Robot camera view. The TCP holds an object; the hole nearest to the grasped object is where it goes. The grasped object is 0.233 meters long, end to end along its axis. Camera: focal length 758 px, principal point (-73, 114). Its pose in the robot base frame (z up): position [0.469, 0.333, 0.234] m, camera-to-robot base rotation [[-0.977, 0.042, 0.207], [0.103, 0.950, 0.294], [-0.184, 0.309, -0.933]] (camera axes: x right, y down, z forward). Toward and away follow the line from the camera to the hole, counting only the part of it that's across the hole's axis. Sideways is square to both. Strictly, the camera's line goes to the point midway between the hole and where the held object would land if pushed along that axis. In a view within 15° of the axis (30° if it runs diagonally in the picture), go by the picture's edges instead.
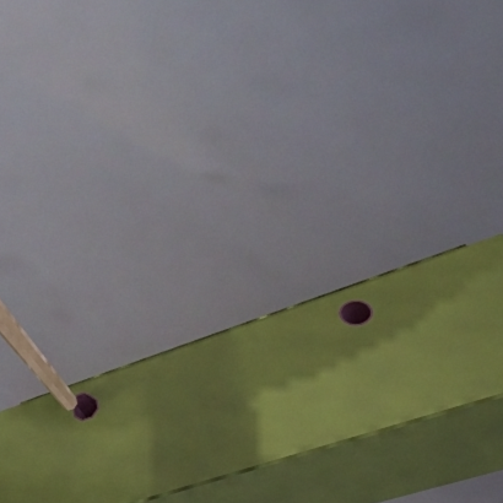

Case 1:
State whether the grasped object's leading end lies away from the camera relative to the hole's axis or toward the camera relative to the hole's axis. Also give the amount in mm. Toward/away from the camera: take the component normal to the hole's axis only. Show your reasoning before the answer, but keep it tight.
Leading end at (69, 401), hole at (85, 405)
Gap along the axis ≈ 6.4 mm
Pushed straight in, it lands at (79, 413)
Its miss has a component of 2.2 px toward the camera
Scale that way ≈ 2.89 px/mm
Offset = 2.2 / 2.89 = 0.8 mm
Final answer: toward, 0.8 mm
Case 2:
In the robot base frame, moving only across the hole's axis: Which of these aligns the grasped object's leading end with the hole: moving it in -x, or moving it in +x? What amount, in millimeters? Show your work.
Move right ≈ 2.6 mm, along [-0.77, -0.49, -0.42]
Move away from the camera ≈ 0.8 mm, along [0.50, -0.06, -0.86]
x: 2.6 × -0.77 + 0.8 × 0.5 = -1.6 mm
Final answer: -x, 1.6 mm
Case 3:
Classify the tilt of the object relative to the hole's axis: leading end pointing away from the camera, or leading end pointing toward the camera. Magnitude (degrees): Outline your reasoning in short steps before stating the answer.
Leading end at (69, 401)
30 mm back along its center line: (27, 349)
If it were straight, that would be at (18, 338)
The difference has a component of 12.8 px toward the camera
At about 2.77 px/mm, that's 12.8 / 2.77 = 4.6 mm
Its rear end leans asin(4.6 / 30) = 9° that way, so its leading end points away from the camera
Final answer: away, 9°
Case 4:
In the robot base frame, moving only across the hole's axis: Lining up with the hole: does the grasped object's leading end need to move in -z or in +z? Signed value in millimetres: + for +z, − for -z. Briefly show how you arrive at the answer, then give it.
Move right ≈ 2.6 mm, along [-0.77, -0.49, -0.42]
Move away from the camera ≈ 0.8 mm, along [0.50, -0.06, -0.86]
z: 2.6 × -0.42 + 0.8 × -0.86 = -1.8 mm
Final answer: -1.8
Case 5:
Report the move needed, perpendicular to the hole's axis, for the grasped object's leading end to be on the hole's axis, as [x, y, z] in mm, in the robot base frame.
[-1.7, -1.3, -1.7]
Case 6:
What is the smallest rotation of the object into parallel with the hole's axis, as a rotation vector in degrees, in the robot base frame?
[7, 4, 4]
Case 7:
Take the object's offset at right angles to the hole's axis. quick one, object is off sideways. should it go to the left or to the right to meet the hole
to the right
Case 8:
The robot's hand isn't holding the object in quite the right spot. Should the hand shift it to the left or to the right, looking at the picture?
It should shift it to the right.
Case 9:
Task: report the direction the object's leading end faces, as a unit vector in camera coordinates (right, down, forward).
[0.47, 0.67, 0.58]
